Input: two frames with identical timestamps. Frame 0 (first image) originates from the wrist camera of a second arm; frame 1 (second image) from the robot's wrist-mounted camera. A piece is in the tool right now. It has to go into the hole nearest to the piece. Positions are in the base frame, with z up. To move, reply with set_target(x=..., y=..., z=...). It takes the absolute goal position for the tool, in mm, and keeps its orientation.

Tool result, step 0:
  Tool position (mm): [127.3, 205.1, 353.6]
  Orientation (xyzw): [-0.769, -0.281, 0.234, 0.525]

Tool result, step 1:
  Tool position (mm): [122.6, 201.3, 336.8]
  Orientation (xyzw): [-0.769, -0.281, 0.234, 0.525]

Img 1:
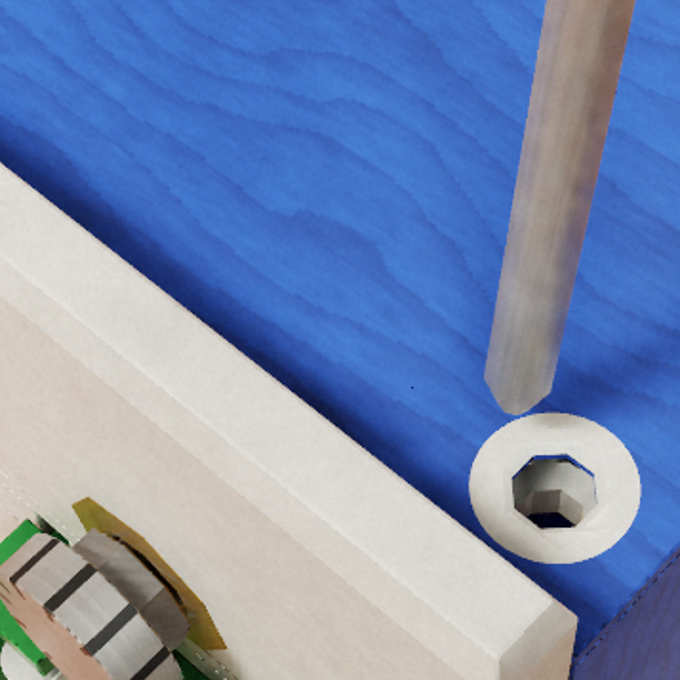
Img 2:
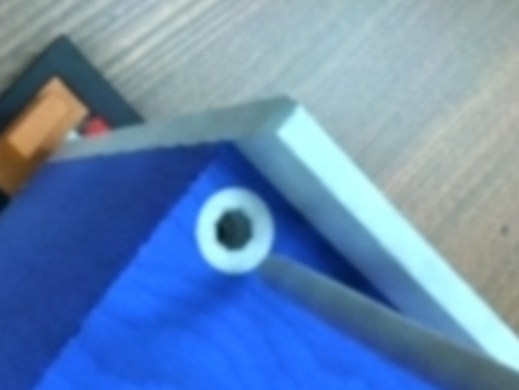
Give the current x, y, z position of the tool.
[122.6, 201.3, 336.8]
